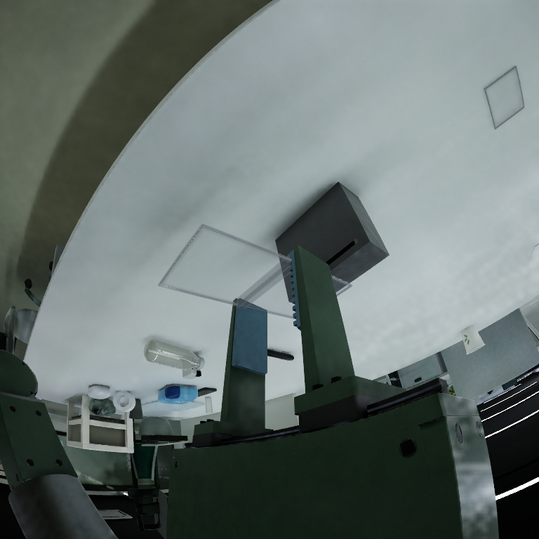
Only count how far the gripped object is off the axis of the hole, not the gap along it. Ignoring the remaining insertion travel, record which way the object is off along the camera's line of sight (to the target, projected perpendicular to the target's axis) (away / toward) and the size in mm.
Toward, 16.5 mm
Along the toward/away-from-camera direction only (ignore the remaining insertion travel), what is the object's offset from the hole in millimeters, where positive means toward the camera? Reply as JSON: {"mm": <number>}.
{"mm": 16.5}
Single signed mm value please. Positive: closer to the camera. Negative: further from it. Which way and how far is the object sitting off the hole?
16.5
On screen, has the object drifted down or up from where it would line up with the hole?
Down
